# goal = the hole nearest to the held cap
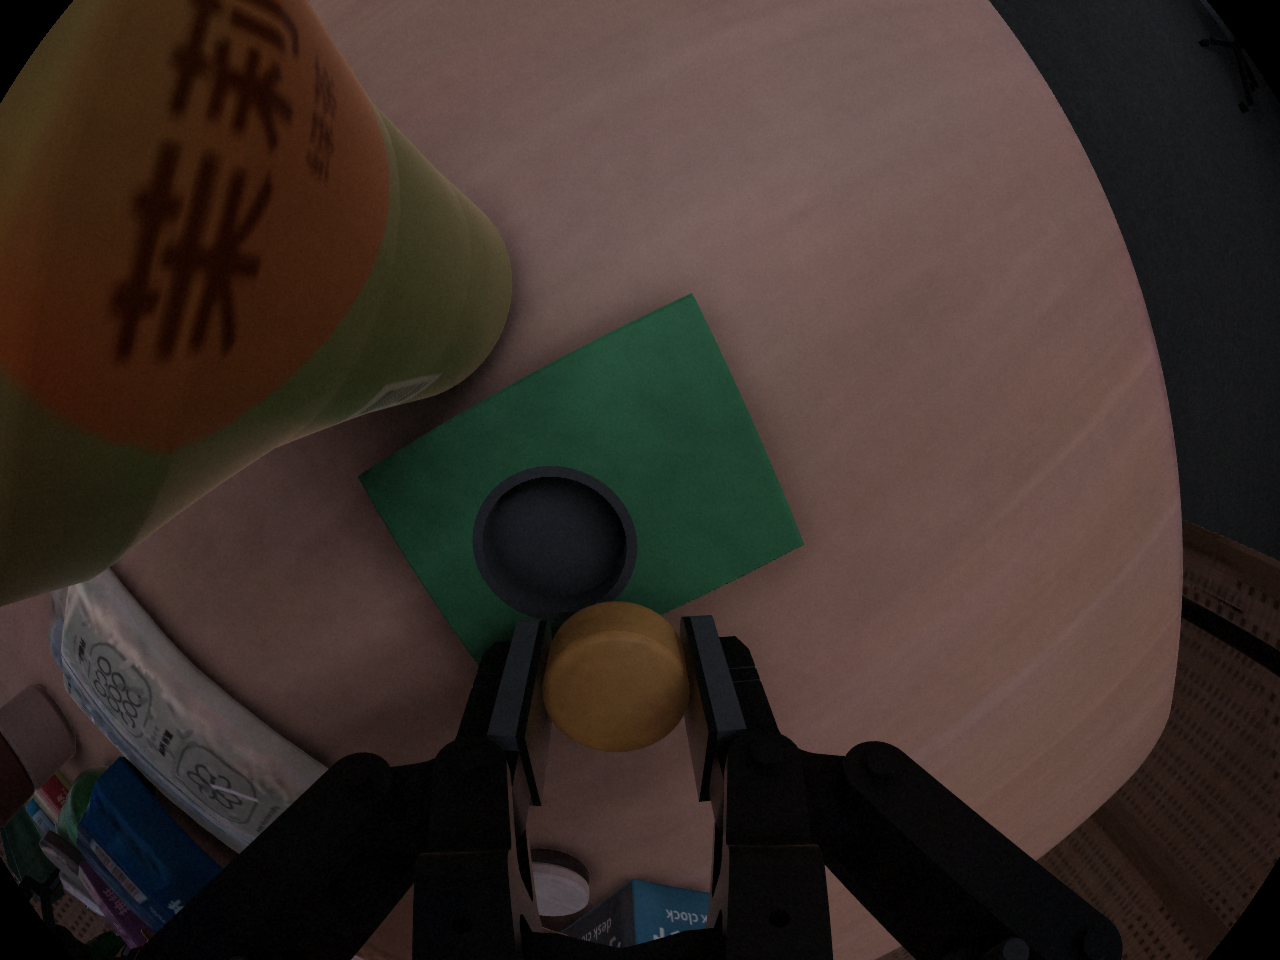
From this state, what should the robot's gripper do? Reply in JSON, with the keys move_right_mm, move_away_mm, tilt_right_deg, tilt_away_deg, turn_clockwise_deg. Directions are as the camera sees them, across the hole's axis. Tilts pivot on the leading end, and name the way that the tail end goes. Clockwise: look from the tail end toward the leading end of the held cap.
{"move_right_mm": -17.6, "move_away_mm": -19.6, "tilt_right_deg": 1, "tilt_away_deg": 5, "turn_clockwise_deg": 0}
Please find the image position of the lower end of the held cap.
[616, 660]
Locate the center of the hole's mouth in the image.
[553, 548]
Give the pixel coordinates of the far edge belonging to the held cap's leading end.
[609, 713]
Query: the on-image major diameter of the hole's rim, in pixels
145
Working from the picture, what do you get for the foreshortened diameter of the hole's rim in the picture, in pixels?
134
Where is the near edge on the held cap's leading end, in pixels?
[624, 599]
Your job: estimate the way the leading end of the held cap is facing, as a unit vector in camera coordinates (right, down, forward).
[-0.04, -0.16, 0.99]
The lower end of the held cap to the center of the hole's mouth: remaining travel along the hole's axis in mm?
16 mm
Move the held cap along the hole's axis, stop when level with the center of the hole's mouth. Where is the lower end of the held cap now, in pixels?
[615, 625]
